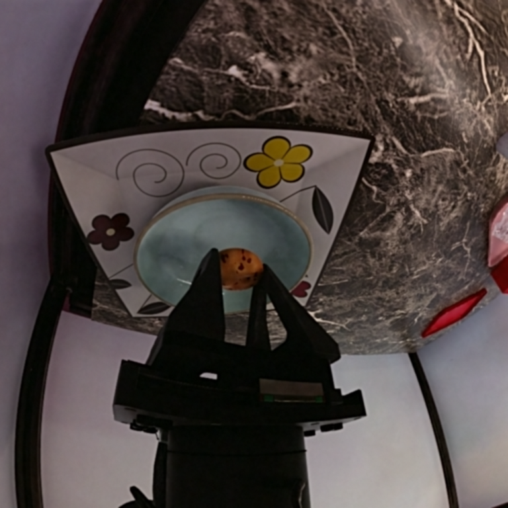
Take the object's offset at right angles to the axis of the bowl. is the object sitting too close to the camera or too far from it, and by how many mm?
too close to the camera, 7 mm

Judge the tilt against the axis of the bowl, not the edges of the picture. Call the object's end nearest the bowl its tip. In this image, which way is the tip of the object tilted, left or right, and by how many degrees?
Right, 6 degrees

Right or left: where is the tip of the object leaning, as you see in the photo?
right

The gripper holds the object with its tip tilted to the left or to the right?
The tip is tilted to the right.

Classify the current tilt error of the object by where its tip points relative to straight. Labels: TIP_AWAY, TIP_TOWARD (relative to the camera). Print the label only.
TIP_AWAY

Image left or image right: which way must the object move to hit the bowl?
Image left

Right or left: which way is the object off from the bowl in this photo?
It's off to the right.

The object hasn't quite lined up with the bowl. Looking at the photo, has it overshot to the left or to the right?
It has overshot to the right.
